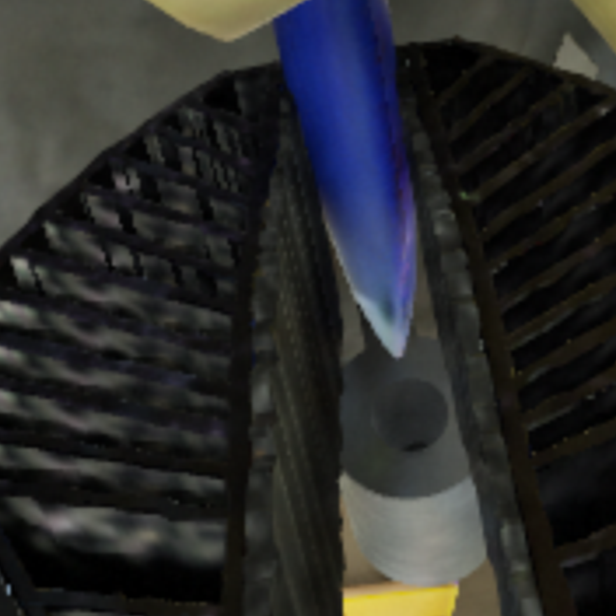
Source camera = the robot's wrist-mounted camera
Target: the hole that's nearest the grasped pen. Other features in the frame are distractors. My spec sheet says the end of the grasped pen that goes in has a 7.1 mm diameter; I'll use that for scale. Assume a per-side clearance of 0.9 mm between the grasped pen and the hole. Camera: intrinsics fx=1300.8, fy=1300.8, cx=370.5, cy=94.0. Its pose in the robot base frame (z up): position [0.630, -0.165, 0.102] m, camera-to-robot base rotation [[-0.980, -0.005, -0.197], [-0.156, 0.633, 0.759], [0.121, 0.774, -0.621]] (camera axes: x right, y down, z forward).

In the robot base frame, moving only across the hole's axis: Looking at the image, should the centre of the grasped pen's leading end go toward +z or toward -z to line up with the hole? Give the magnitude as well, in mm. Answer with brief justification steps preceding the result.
Move to the right ≈ 0.1 mm, along [-0.97, -0.25, -0.03]
Move further from the camera ≈ -5.8 mm, along [0.03, 0.01, -1.00]
z: 0.1 × -0.03 + -5.8 × -1.0 = 5.8 mm
Answer: 5.8 mm +z
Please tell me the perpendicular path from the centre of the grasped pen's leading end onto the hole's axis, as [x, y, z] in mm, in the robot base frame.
[-0.3, -0.1, 5.8]
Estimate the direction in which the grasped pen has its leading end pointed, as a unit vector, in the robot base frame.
[-0.26, 0.97, -0.02]
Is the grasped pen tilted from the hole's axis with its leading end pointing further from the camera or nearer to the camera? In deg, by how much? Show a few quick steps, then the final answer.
If it were straight, the grasped pen would be seen about 27° from end-on
It's seen about 26° from end-on
Its back end leans 27 - 26 = 1° nearer to the camera, so its leading end points further from the camera
Answer: 1° further
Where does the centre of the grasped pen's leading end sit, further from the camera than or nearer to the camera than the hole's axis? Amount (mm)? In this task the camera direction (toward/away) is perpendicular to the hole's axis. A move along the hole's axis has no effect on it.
5.8 mm further
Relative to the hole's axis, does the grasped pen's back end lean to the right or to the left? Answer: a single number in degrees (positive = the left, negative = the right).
0
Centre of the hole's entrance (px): (409, 414)
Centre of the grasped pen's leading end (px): (397, 352)
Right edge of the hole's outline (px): (447, 407)
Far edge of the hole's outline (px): (403, 379)
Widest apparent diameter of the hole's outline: 77 px
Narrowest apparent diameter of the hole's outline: 72 px
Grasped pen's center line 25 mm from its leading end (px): (376, 242)
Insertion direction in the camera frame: [0.10, 0.61, 0.78]
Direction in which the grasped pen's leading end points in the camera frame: [0.10, 0.60, 0.79]
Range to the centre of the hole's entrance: 15.4 cm
